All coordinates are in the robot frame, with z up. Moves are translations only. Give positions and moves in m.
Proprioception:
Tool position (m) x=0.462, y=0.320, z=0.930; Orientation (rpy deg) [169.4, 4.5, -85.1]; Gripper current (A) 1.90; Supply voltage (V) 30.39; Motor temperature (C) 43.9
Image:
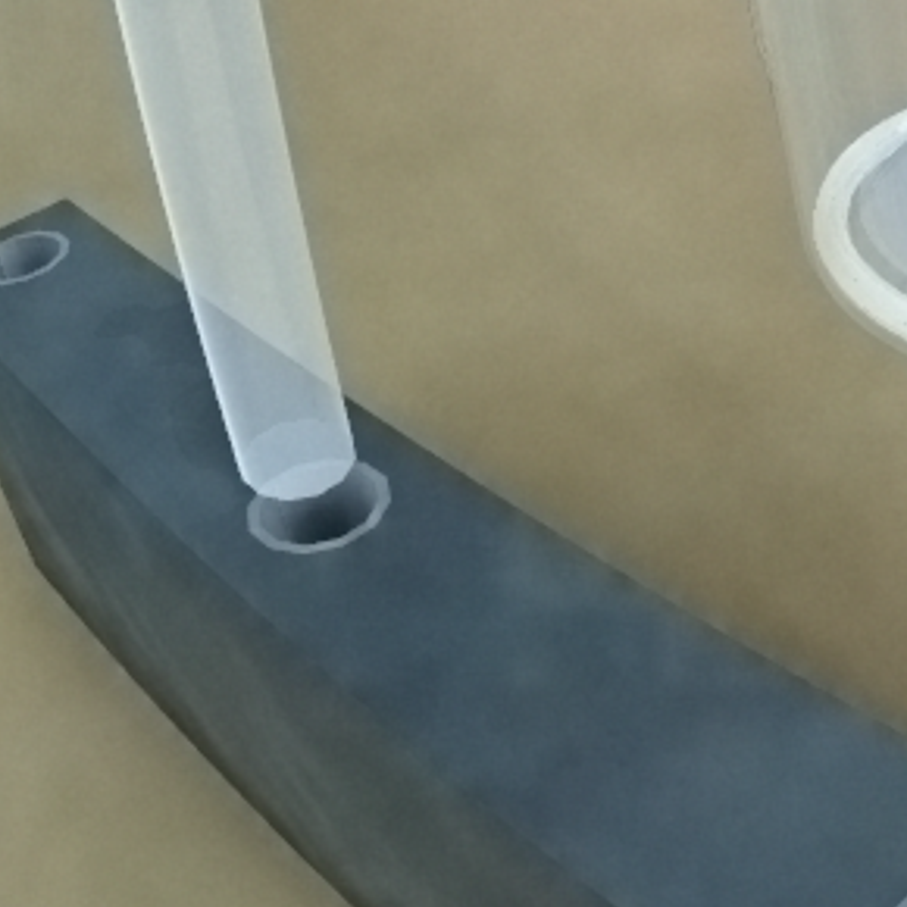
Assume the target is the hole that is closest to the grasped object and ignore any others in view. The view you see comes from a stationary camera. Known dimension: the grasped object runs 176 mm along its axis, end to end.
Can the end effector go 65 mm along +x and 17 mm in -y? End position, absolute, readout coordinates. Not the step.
x=0.527, y=0.303, z=0.930
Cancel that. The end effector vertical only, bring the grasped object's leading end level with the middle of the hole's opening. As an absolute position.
x=0.462, y=0.320, z=0.924
